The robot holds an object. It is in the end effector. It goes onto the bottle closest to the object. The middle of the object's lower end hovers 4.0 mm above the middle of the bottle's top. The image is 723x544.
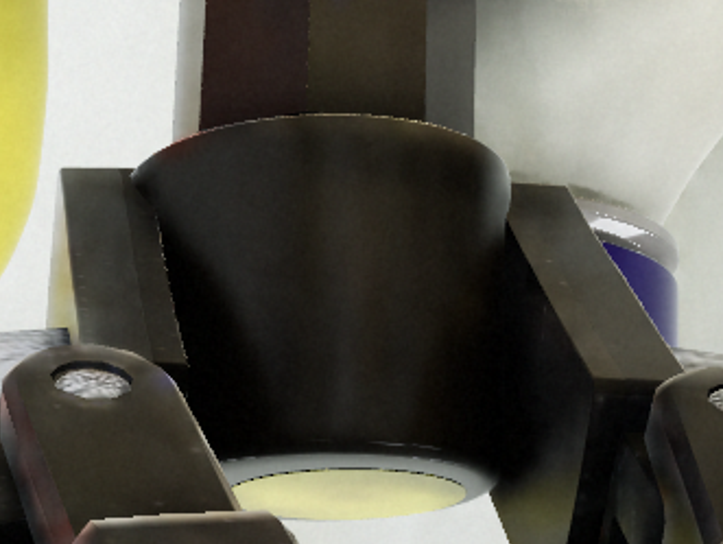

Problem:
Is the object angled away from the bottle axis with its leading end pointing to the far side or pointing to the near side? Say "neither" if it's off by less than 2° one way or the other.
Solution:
neither
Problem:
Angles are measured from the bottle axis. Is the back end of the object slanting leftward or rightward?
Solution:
It slants rightward.
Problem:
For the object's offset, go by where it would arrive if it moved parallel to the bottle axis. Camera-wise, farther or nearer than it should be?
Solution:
Nearer
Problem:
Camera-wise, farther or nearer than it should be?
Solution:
Nearer
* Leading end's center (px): (315, 185)
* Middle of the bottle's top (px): (319, 168)
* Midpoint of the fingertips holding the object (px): (297, 281)
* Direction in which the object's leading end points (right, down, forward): [0.02, -0.96, 0.30]
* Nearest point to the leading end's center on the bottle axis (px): (318, 211)
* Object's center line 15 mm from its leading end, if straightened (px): (309, 356)
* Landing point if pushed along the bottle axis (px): (316, 141)
